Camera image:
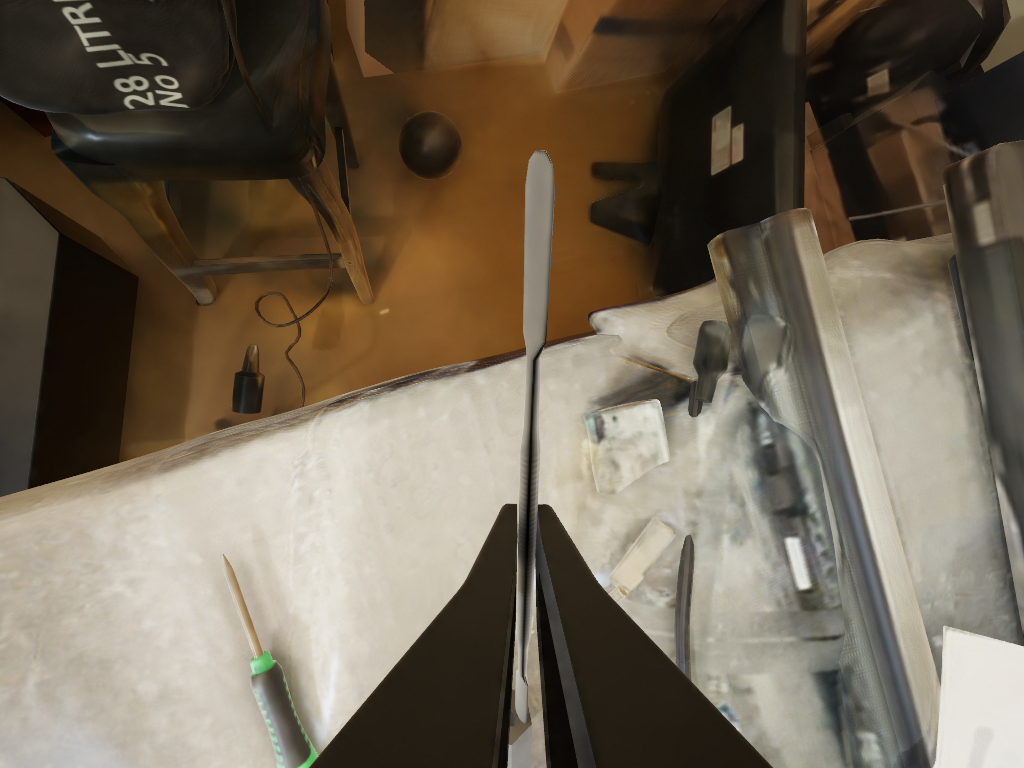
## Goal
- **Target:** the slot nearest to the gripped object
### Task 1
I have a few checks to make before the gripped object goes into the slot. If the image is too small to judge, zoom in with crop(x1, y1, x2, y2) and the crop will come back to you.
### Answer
crop(470, 668, 570, 768)
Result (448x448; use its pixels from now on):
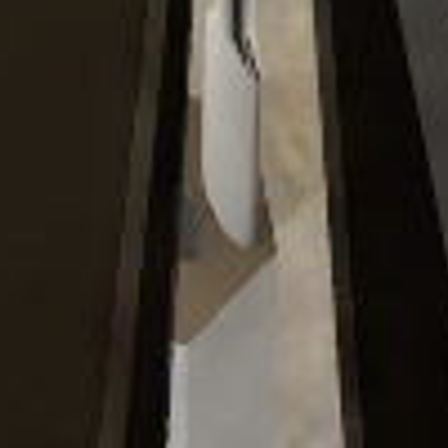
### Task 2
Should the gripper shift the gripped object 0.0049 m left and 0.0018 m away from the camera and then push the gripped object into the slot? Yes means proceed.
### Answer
Yes. It's already straight, so go ahead.
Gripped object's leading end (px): (227, 229)
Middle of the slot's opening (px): (163, 205)
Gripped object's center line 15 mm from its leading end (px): (230, 138)
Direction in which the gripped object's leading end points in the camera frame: [0.00, 0.84, 0.54]
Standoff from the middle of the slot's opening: 0.0005 m
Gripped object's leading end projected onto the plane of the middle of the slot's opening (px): (227, 232)
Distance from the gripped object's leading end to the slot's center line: 0.0052 m
